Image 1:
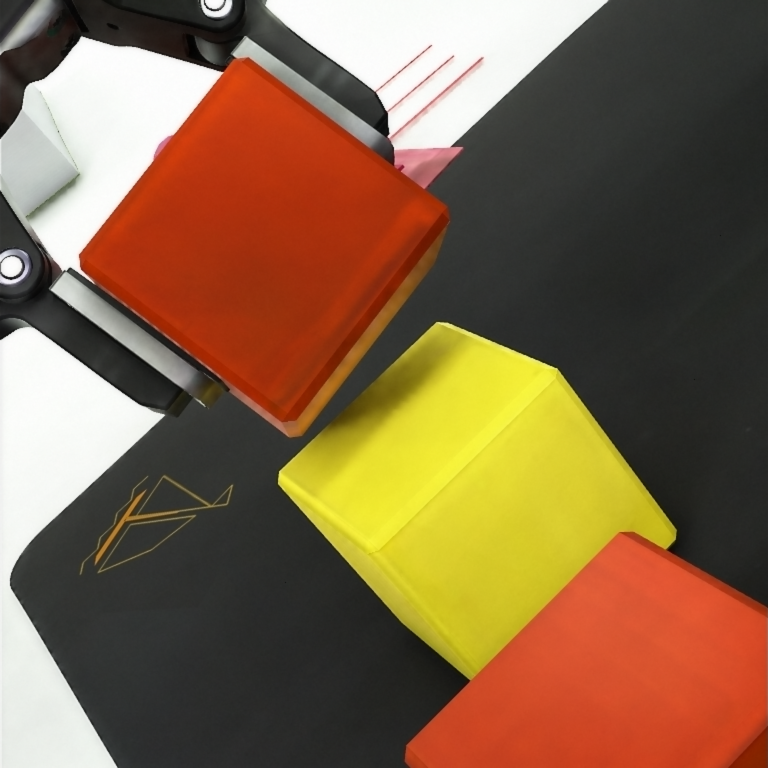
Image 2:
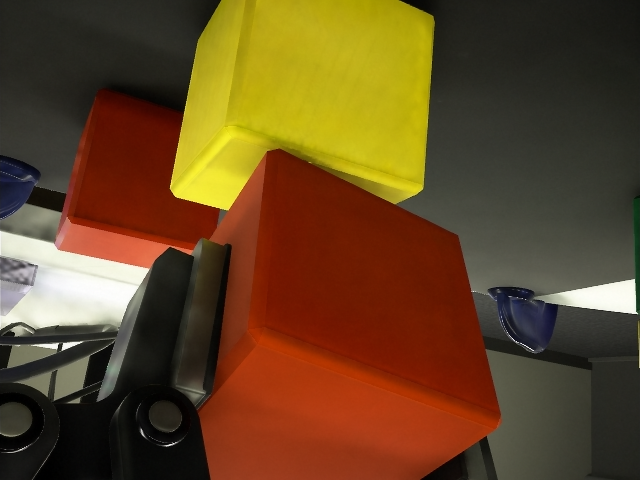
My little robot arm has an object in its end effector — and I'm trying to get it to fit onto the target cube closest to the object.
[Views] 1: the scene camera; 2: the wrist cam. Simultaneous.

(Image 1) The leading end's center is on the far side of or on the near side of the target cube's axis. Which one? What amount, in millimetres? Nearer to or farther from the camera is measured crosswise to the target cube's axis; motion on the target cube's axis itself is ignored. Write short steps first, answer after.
Image 1: leading end at (370, 335), target cube at (405, 422)
Image 2: leading end at (315, 258), target cube at (287, 195)
Let g be the gap along the axis, d the offset away from image 1's camera, and s the offset to the right in image 1
s ≈ 5.5 mm
In image 1 it looks 17.5 mm out along the axis: 0.88 g + 0.47 d = 17.5
In image 2 it looks 14.0 mm out along the axis: 0.94 g - 0.29 d + 0.18 s = 14.0
Solving: g = 16.1 mm, d = 7.2 mm
Answer: far side, 7.2 mm
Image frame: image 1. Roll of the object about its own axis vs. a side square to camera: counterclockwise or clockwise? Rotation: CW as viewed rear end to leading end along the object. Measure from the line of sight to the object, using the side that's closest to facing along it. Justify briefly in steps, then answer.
Across its leading end, its midline runs from (294, 434) to (446, 237)
Square to the camera, that would run from (295, 435) to (446, 235)
So it's rolled about 6° counterclockwise
Answer: counterclockwise
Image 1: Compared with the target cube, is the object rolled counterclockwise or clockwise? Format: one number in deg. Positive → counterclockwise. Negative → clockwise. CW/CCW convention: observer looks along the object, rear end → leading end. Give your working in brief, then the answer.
Across its leading end, its midline runs from (294, 434) to (446, 237)
Matched to the target cube, that would run from (294, 434) to (445, 238)
So it's rolled about 2° clockwise
Answer: -2
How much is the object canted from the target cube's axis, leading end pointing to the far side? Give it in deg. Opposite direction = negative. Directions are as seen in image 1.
-28
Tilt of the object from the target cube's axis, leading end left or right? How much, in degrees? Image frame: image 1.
right, 14°
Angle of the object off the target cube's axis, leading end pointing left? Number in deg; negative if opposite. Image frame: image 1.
-14
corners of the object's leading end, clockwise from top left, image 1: (455, 212), (438, 259), (297, 442), (290, 426)
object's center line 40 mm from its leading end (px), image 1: (209, 213)
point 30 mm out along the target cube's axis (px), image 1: (316, 313)
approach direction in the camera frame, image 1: [0.57, 0.70, 0.44]
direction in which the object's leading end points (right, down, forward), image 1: [0.80, 0.60, -0.03]
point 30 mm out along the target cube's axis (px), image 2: (272, 314)
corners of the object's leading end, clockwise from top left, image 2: (272, 141), (461, 233), (346, 345), (180, 282)
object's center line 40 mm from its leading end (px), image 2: (313, 404)
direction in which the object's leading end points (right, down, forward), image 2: [0.00, -0.68, 0.73]
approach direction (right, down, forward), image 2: [0.11, -0.95, 0.28]
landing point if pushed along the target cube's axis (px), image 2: (322, 196)
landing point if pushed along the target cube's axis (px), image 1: (416, 392)
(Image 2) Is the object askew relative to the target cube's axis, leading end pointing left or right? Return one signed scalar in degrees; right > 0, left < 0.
-3
